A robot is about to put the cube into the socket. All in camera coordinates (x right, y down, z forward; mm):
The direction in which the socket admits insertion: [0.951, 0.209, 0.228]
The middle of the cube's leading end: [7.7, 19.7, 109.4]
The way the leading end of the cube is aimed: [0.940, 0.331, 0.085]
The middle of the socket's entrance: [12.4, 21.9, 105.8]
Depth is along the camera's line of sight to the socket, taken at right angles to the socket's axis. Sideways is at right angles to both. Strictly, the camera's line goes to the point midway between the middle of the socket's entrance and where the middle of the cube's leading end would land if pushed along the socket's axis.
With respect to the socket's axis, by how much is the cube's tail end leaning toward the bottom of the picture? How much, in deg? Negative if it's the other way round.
-8
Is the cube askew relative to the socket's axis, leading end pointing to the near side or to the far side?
Near side
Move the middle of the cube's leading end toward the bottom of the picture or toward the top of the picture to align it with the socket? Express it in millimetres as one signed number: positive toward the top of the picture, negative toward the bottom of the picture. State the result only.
-1.9
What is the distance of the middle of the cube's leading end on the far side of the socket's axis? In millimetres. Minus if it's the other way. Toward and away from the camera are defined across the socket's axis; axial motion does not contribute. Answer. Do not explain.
4.4
